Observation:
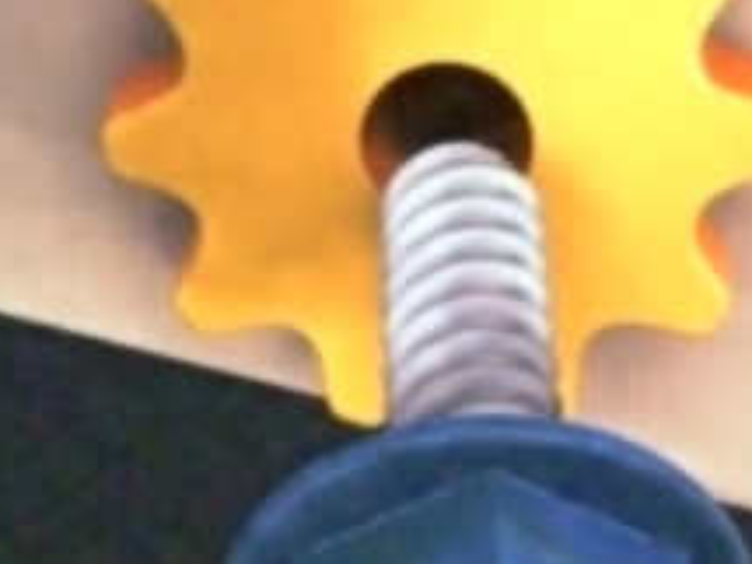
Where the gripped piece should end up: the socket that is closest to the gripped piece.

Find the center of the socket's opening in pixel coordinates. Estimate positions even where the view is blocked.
(446, 144)
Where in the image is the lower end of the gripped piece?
(452, 200)
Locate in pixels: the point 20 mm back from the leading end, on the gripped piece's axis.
(461, 359)
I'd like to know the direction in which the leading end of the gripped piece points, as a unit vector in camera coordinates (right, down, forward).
[-0.03, -0.65, 0.76]
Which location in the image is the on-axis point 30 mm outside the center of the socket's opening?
(427, 334)
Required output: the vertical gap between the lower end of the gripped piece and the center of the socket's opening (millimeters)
1
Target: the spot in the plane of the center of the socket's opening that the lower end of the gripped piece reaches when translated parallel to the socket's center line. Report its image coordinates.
(453, 192)
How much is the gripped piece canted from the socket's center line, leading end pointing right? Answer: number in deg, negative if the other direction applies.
-5
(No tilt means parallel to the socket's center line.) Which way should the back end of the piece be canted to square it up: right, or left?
It should be canted left.
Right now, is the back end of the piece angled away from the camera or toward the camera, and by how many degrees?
Away from the camera, 8 degrees
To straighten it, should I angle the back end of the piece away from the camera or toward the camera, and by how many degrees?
Toward the camera, 8 degrees
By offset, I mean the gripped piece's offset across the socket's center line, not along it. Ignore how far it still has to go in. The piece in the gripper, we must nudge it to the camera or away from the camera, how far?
To the camera, 4 mm.
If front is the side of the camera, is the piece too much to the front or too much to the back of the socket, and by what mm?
Too much to the back, 4 mm.
